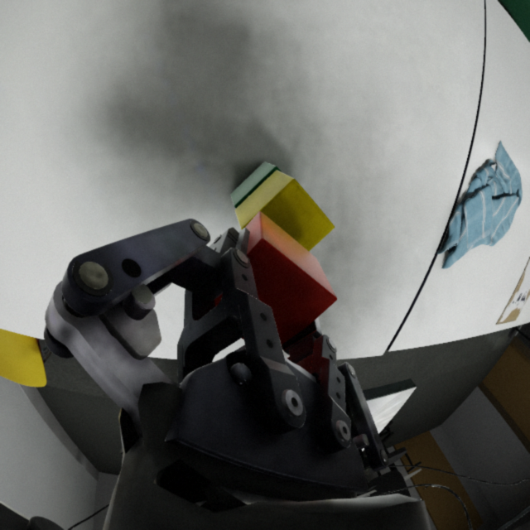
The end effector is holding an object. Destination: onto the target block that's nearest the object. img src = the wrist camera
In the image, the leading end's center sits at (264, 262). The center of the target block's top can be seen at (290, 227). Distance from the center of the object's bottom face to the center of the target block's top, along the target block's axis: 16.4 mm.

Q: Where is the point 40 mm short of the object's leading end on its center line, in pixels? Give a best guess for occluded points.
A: (267, 296)
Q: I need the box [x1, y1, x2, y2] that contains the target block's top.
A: [240, 177, 336, 272]
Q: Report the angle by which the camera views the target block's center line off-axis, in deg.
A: 26°
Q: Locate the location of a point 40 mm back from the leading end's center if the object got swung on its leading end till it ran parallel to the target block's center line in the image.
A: (279, 297)
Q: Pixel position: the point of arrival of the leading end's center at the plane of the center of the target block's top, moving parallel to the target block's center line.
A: (259, 252)
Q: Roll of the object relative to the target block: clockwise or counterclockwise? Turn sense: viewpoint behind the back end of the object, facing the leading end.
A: counterclockwise
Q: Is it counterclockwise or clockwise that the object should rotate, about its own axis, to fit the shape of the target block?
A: clockwise
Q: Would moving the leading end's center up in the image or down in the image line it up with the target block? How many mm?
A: up, 16.6 mm
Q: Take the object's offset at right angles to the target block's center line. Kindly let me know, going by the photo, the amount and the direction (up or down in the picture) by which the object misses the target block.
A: Down, 16.6 mm
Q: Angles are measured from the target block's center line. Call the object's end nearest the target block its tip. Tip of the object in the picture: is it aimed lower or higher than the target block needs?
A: lower
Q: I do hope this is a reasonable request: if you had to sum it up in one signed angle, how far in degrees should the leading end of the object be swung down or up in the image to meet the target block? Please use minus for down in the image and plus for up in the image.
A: +2°
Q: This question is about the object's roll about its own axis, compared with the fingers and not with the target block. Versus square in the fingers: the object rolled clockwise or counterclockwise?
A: counterclockwise
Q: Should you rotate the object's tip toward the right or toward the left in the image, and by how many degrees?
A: Toward the left, 9°
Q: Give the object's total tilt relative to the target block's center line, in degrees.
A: 9°
